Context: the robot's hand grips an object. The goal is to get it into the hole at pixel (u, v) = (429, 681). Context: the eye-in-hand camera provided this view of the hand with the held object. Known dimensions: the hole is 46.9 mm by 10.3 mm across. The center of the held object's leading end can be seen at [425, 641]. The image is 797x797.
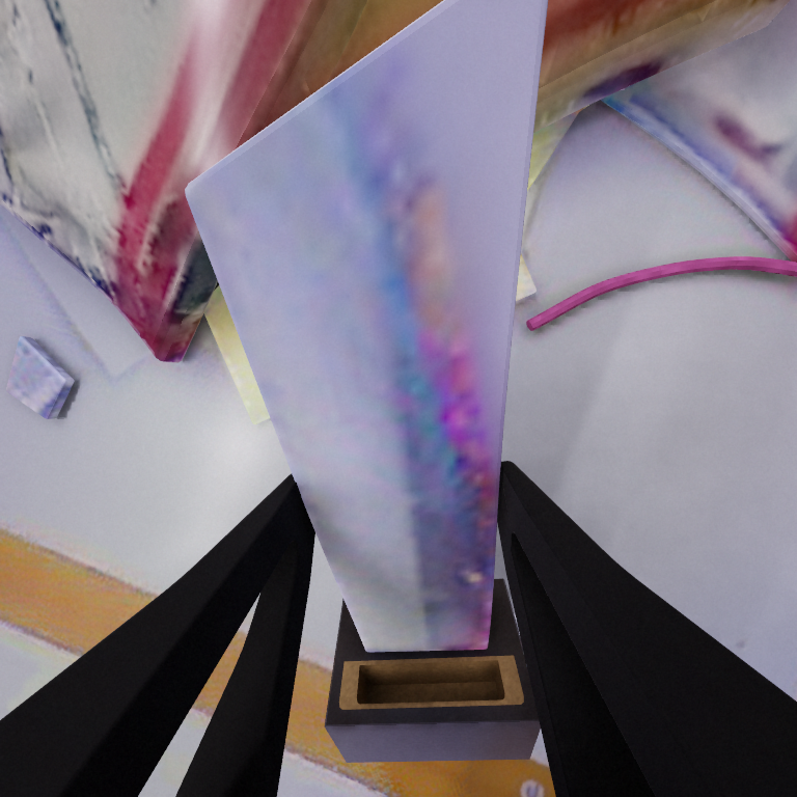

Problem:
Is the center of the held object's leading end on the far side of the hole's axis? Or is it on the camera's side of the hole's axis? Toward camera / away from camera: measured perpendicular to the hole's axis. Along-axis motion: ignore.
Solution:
far side

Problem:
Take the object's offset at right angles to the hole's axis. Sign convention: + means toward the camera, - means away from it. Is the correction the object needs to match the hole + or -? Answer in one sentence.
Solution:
The correction is +.

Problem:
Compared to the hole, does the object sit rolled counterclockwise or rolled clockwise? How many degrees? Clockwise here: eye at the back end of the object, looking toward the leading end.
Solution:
0°

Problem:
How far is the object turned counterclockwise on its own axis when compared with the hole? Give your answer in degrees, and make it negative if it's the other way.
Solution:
0

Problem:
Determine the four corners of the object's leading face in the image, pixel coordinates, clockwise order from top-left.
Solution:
[367, 632], [484, 629], [488, 650], [365, 653]

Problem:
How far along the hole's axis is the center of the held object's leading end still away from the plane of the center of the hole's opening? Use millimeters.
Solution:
1 mm

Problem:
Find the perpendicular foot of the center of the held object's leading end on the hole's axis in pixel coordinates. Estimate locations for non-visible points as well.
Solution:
[428, 680]

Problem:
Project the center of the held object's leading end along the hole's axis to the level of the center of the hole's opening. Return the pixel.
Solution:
[425, 642]

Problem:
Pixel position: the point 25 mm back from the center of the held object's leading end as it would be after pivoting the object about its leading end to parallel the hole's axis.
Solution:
[421, 603]
